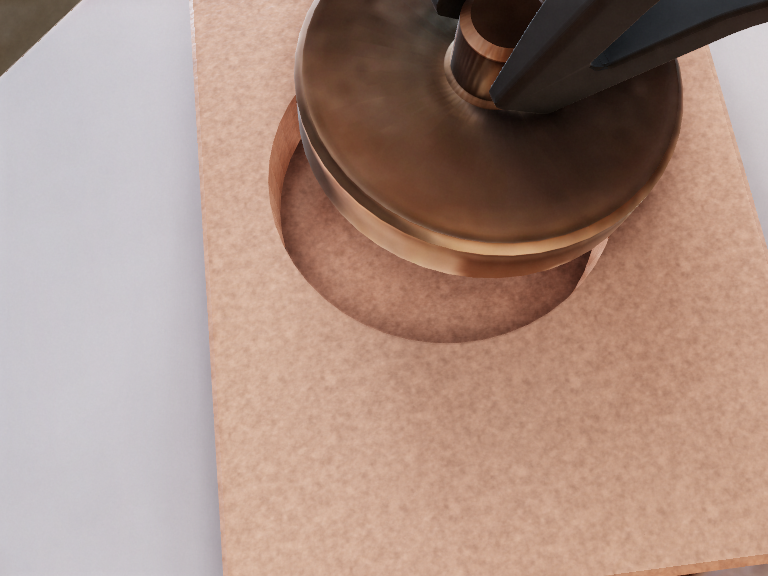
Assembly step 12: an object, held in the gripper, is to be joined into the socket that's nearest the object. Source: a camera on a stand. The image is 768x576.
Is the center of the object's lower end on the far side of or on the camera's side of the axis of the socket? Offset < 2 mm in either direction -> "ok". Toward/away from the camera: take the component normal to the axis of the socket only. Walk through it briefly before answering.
Bottom at [478, 110], socket at [442, 172]
Gap along the axis ≈ 7.9 mm
Pushed straight in, it lands at [473, 131]
Its miss has a component of 45.7 px away from the camera
Scale that way ≈ 4.5 px/mm
Offset = 45.7 / 4.5 = 10.2 mm
So: Far side
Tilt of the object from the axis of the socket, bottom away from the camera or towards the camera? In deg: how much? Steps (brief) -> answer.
Bottom at [478, 110]
20 mm back along its center line: [499, 45]
If it were straight, that would be at [491, 49]
The difference has a component of 4.7 px away from the camera
At about 5.2 px/mm, that's 4.7 / 5.2 = 0.9 mm
Its top leans asin(0.9 / 20) = 3° that way, so its bottom points towards the camera
So: Towards, 3°
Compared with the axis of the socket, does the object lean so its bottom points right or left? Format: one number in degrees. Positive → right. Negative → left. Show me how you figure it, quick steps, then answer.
Bottom at [478, 110]
20 mm back along its center line: [499, 45]
If it were straight, that would be at [491, 49]
The difference has a component of 6.4 px right
At about 6.03 px/mm, that's 6.4 / 6.03 = 1.1 mm
Its top leans asin(1.1 / 20) = 3° that way, so its bottom points left
So: -3
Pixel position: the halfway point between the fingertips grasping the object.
[486, 59]
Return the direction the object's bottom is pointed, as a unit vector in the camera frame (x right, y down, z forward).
[-0.05, 0.31, 0.95]
